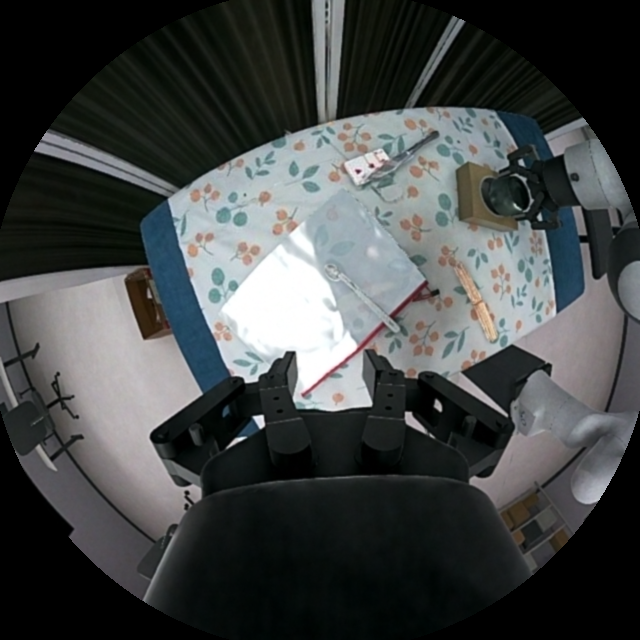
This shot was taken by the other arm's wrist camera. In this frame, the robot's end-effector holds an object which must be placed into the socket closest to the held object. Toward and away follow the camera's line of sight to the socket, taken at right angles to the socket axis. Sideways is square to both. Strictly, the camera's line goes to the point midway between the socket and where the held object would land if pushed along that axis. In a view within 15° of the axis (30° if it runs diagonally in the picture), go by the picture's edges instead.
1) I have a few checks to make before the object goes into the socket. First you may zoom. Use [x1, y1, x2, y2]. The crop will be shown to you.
[460, 150, 560, 250]
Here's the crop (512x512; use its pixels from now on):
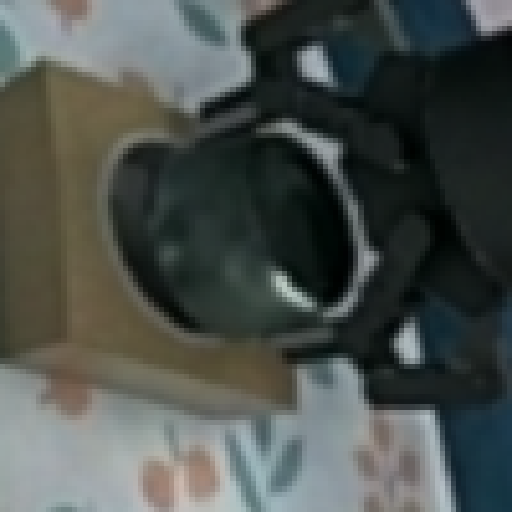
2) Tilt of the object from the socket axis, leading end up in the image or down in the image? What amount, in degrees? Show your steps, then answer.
Leading end at [217, 243]
50 mm back along its center line: [307, 218]
If it were straight, that would be at [304, 215]
The difference has a component of 3.2 px down in the image
At about 2.95 px/mm, that's 3.2 / 2.95 = 1.1 mm
Its back end leans asin(1.1 / 50) = 1° that way, so its leading end points up in the image
=> 1° up
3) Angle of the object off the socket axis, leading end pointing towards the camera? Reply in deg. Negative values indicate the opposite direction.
2
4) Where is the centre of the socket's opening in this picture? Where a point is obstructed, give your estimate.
[184, 236]
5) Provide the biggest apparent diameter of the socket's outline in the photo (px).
208
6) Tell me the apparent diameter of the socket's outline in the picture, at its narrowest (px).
125
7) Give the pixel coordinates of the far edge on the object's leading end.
[270, 225]
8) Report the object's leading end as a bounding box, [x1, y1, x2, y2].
[145, 146, 281, 343]
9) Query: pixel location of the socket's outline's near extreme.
[121, 258]
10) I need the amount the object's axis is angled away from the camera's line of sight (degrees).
49
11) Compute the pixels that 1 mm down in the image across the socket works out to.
2.6
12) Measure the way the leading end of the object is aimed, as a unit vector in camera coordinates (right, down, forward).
[-0.01, -0.23, 0.97]
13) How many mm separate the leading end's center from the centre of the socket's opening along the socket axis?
Can't tell exactly from this far: roughly 0 to 46 mm. A closer look would settle it.
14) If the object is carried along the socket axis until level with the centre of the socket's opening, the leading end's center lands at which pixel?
[198, 250]
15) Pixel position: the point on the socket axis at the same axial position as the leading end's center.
[202, 229]
